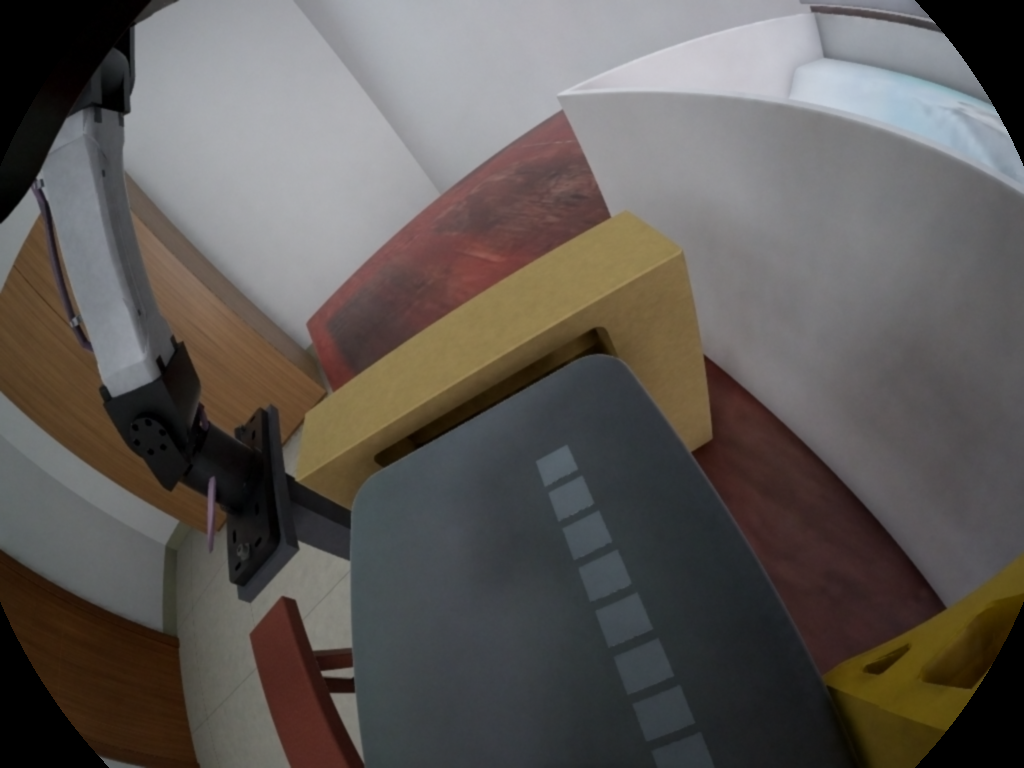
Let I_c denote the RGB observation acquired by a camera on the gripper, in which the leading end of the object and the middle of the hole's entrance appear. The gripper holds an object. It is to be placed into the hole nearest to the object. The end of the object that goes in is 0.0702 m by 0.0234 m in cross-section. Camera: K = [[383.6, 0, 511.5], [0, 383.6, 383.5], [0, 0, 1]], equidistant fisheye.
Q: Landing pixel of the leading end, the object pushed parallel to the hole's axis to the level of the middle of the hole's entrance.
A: [482, 412]
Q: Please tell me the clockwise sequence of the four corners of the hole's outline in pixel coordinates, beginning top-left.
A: [369, 458], [603, 322], [628, 381], [422, 491]
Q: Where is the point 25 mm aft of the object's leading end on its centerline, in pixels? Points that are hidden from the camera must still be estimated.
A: [514, 536]
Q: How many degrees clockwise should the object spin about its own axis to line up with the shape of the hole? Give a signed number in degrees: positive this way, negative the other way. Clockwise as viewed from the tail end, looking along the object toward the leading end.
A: -1
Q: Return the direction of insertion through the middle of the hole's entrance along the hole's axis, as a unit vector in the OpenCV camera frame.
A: [-0.24, -0.66, 0.71]
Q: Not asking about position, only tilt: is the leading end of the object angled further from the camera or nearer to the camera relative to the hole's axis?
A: further
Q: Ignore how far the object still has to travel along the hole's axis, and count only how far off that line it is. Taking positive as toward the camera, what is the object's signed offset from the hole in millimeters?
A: +5.2 mm
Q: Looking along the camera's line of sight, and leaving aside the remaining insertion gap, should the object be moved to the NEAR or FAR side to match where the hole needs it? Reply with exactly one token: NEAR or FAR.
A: FAR
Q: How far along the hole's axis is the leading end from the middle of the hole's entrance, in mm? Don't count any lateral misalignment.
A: 11.0 mm
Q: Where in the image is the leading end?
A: [490, 445]
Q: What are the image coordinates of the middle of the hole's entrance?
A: [499, 421]
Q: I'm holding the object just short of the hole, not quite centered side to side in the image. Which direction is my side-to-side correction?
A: Rightward.
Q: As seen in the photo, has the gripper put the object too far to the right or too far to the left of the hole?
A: It has put it too far to the left.
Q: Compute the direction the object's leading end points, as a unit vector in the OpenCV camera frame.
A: [-0.22, -0.61, 0.76]
